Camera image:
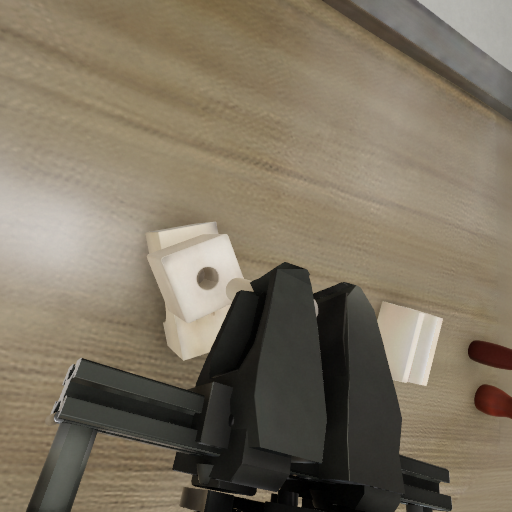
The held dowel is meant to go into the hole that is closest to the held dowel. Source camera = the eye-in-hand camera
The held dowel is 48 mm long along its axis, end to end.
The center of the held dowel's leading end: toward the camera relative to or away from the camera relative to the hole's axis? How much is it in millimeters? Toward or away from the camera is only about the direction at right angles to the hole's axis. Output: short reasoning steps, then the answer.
Leading end at (236, 289), hole at (208, 278)
Gap along the axis ≈ 19.8 mm
Pushed straight in, it lands at (217, 284)
Its miss has a component of 10.7 px away from the camera
Scale that way ≈ 2.26 px/mm
Offset = 10.7 / 2.26 = 4.7 mm
=> 4.7 mm away
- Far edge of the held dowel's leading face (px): (247, 292)
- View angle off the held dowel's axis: 23 deg
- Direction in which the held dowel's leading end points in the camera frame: [-0.42, -0.05, 0.91]
